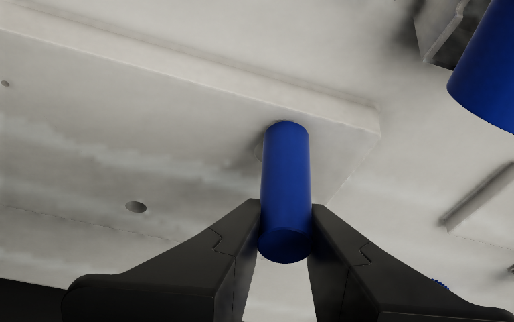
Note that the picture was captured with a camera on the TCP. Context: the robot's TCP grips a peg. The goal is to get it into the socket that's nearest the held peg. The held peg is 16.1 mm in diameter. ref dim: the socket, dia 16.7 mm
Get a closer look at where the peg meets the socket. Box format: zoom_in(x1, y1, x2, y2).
zoom_in(160, 60, 420, 320)
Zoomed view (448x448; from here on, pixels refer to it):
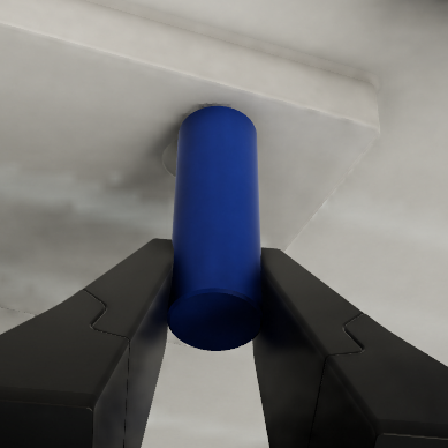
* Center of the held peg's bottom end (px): (217, 135)
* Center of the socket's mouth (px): (201, 160)
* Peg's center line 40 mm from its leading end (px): (215, 281)
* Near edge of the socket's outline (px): (202, 134)
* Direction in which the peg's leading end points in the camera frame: [0.05, -0.66, 0.75]
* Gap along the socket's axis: 2 mm
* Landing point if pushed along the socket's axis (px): (217, 127)
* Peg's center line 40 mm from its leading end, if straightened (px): (213, 306)

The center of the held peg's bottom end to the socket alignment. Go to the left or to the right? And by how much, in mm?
Left, 3 mm

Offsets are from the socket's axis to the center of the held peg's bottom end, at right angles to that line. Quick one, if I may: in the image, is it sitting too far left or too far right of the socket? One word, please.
right

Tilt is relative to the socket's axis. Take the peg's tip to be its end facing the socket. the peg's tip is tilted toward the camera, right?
no

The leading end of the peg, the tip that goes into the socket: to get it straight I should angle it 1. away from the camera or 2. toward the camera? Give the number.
2

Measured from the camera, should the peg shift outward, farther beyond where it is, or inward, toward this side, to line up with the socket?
Outward

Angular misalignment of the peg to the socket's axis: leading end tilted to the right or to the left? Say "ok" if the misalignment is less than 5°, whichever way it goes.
ok
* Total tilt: 10°
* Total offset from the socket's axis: 11 mm
